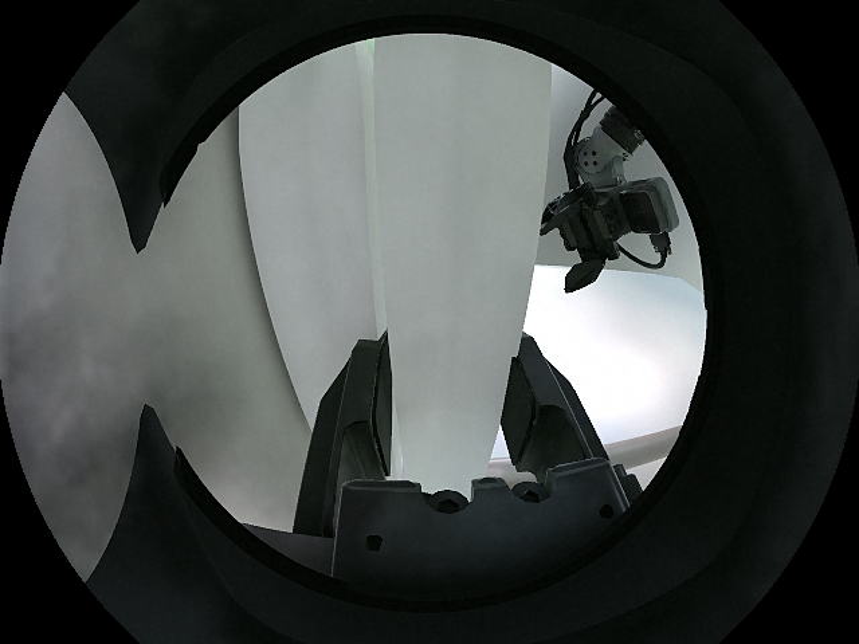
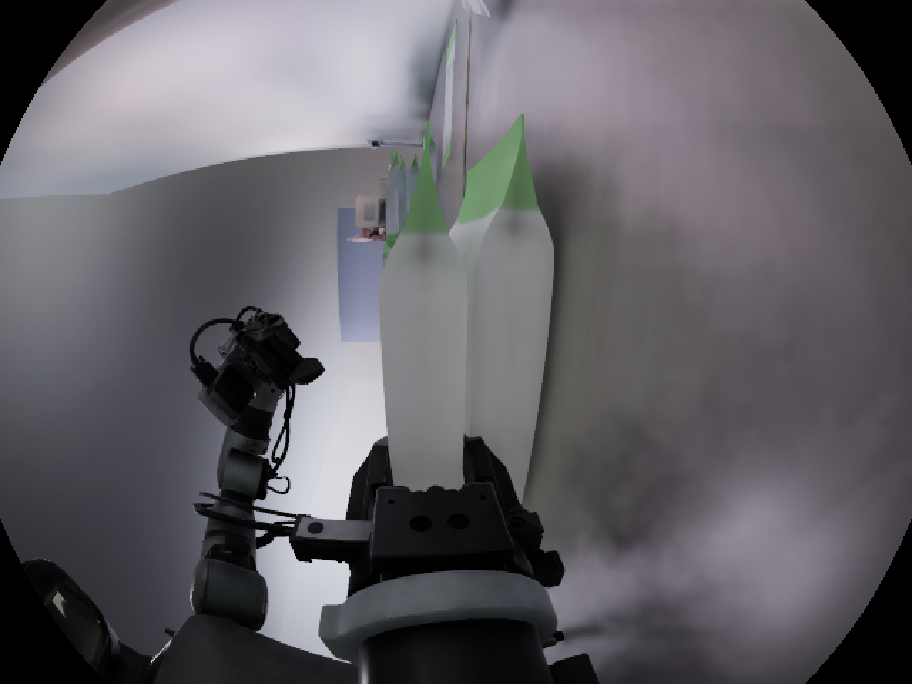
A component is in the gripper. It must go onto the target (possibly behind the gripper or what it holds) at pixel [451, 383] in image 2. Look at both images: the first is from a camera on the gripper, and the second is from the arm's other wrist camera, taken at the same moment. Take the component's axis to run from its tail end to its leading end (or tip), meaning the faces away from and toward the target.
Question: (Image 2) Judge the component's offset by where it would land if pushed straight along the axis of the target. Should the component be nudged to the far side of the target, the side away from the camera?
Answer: Yes

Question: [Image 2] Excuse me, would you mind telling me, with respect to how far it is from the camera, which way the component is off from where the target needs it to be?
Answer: Too near the camera

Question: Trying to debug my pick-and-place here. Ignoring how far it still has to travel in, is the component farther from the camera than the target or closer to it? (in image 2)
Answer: Closer

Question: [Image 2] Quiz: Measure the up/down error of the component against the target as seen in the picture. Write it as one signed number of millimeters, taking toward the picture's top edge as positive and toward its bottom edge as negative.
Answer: -19.6 mm

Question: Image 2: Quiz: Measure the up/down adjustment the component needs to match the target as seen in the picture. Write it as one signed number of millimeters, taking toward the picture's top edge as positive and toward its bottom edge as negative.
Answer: +19.6 mm
